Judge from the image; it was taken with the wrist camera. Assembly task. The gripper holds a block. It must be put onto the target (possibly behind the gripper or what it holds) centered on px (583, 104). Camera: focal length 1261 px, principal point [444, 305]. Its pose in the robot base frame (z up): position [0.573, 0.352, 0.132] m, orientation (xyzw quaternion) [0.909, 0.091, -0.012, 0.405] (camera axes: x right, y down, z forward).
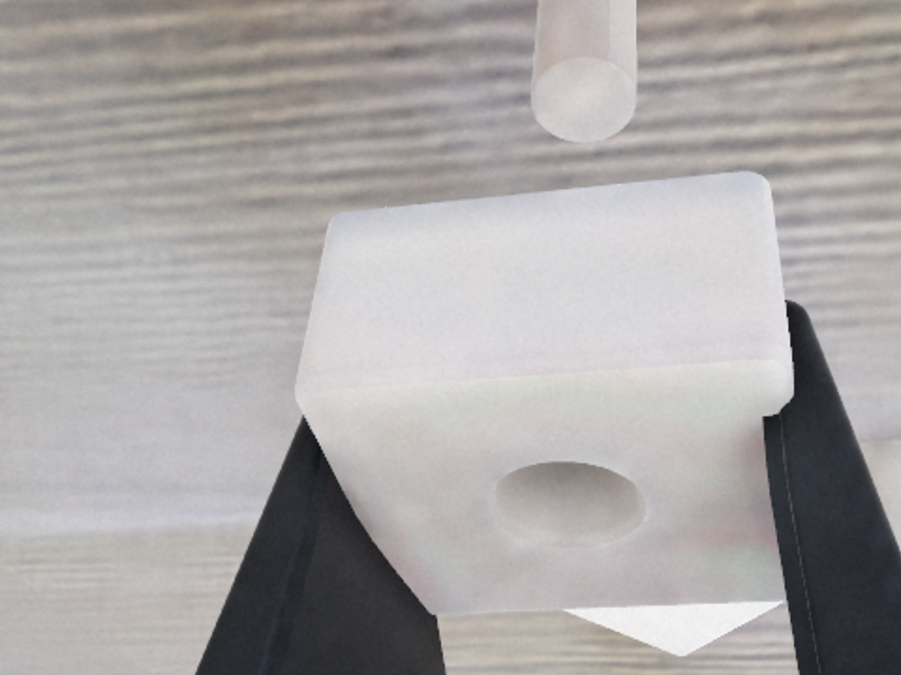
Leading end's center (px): [571, 328]
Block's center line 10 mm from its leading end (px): [569, 438]
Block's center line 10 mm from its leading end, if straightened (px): [567, 436]
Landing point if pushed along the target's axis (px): [578, 154]

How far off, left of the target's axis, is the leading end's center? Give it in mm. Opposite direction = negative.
0.3

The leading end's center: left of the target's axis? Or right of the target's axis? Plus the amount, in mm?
0.3 mm left

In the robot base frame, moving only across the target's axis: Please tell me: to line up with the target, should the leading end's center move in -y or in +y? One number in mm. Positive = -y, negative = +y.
-5.3

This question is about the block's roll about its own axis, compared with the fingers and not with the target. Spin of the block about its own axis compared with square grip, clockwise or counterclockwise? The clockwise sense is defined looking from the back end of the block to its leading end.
Clockwise

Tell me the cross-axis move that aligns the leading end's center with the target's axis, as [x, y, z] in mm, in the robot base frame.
[-0.8, 5.3, 0.0]

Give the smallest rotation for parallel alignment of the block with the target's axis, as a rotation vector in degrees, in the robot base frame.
[-1, -1, 0]

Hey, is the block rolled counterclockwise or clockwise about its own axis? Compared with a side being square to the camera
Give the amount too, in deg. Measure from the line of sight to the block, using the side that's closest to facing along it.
10° counterclockwise

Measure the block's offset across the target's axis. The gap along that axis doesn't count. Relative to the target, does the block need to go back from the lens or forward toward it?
Forward toward the lens, 5.3 mm.

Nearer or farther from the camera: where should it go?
nearer
